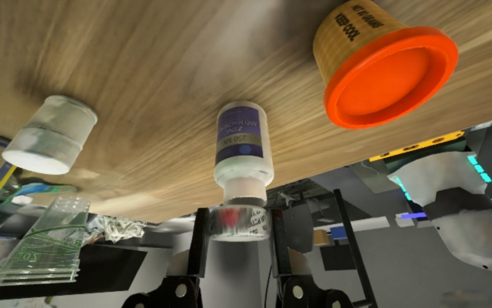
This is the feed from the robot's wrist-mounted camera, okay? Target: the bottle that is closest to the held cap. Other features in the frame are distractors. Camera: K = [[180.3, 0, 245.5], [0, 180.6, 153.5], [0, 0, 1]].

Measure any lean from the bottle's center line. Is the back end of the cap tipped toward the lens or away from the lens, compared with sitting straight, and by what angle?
Away from the lens, 4°
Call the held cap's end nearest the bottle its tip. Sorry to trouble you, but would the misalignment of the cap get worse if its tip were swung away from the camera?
No
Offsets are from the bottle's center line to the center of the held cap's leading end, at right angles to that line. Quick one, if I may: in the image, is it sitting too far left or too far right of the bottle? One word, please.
left
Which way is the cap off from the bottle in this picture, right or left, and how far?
Left, 4.7 mm
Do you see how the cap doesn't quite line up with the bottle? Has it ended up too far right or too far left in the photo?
It's ended up too far left.
